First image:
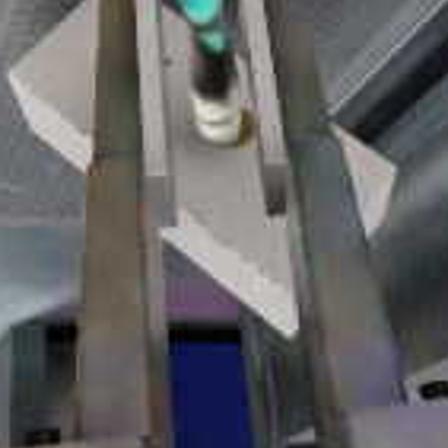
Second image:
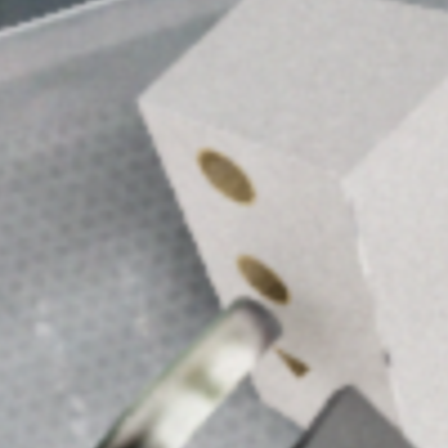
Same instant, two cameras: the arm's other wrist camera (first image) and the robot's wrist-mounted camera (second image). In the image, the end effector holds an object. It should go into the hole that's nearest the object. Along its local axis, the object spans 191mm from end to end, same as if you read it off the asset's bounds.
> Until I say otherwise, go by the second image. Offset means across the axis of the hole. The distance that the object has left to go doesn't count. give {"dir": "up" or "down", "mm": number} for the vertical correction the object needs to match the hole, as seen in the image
{"dir": "up", "mm": 4.4}
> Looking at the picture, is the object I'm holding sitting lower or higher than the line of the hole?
lower
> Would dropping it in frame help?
No
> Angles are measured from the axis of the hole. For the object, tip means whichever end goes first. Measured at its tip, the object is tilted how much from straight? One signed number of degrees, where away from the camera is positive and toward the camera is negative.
+8°
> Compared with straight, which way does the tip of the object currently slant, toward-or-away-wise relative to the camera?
Away from the camera
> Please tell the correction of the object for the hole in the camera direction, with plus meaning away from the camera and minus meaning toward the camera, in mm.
+3.3 mm
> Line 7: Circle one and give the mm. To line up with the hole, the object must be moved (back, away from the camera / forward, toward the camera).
Back, away from the camera, 3.3 mm
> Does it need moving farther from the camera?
Yes.
